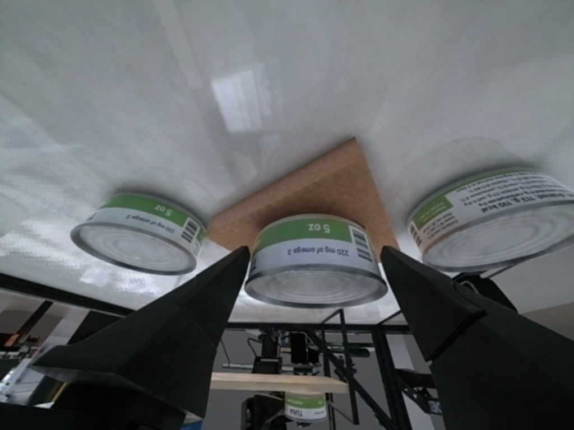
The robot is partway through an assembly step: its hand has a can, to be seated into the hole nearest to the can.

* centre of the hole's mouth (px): [316, 246]
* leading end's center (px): [310, 246]
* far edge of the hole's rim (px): [317, 266]
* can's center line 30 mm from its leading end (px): [312, 287]
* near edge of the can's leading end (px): [306, 212]
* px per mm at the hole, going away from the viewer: 0.6
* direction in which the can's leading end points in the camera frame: [0.04, -0.78, 0.63]
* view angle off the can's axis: 62 degrees

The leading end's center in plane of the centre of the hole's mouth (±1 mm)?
no
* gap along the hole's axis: 8 mm
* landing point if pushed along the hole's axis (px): [309, 236]
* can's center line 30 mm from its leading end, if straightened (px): [312, 286]

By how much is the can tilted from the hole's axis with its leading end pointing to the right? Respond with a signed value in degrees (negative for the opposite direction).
1

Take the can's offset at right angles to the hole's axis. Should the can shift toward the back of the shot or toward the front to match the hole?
Toward the back

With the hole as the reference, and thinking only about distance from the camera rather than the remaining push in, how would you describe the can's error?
Closer to the camera than the target

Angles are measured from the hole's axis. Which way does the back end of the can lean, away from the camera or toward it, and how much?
Away from the camera, 2 degrees.

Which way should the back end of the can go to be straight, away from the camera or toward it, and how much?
Toward the camera, 2 degrees.

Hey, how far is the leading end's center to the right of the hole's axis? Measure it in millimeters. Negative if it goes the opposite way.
-5

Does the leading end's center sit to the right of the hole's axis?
no
